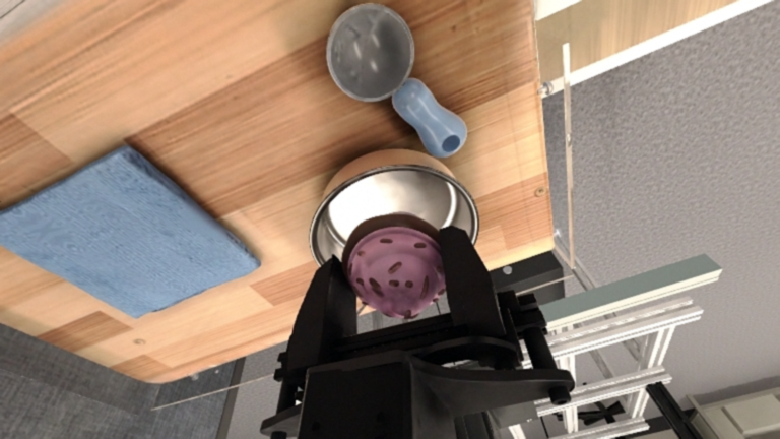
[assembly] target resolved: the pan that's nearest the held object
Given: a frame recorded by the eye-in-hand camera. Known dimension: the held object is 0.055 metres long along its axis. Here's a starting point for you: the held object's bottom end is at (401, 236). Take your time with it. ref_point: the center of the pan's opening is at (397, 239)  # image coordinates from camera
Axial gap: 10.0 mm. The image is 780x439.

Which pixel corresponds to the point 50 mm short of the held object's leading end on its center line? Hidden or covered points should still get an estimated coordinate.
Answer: (394, 299)
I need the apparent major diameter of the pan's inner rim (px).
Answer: 158 px
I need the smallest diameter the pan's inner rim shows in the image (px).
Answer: 116 px
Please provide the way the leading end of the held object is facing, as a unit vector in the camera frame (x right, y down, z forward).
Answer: [0.09, -0.45, 0.89]
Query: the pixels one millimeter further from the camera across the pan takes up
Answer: 1.2
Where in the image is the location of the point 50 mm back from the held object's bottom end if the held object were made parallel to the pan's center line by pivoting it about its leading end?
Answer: (417, 318)
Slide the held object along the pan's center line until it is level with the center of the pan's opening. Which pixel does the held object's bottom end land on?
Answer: (398, 223)
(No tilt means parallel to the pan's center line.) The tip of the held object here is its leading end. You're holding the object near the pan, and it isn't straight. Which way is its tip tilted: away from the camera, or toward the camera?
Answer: away
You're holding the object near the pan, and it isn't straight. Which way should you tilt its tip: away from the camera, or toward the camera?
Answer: toward
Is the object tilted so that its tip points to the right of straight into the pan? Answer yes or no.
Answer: yes
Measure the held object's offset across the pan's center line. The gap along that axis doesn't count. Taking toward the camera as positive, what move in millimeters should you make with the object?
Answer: -11.6 mm
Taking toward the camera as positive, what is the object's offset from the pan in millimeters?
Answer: 11.6 mm
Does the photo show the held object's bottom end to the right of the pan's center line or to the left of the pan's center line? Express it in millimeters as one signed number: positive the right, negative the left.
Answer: 2.3
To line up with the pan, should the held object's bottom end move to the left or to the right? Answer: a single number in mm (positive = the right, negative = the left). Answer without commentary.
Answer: -2.3
